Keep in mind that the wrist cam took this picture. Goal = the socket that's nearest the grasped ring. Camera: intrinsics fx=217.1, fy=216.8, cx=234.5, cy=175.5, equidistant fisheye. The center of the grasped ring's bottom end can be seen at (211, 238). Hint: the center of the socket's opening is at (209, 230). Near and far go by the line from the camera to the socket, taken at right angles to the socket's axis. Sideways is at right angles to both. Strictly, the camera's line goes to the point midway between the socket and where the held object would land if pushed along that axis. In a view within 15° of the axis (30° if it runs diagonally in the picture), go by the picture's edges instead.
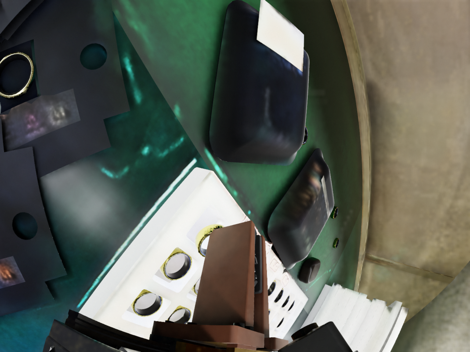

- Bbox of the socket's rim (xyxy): [185, 203, 230, 254]
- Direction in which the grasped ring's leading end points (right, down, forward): [-0.43, -0.40, 0.81]
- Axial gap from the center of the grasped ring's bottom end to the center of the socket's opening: 8.2 mm
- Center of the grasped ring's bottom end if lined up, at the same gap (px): (217, 234)
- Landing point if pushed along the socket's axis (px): (204, 233)
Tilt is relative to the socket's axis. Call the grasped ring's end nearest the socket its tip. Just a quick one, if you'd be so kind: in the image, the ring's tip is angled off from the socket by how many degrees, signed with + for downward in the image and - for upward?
-21°
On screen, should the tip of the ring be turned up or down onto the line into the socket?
down
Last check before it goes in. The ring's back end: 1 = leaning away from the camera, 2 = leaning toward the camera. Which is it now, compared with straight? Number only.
2
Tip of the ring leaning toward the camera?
No
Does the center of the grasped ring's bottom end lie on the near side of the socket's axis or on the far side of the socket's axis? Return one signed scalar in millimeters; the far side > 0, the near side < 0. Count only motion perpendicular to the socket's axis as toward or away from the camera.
-2.7
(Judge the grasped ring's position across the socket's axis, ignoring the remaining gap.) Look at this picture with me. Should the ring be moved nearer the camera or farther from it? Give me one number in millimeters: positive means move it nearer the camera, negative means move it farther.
-2.7 mm
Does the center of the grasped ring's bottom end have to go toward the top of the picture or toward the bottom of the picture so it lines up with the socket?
Up
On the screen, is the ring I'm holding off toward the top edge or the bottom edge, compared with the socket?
bottom
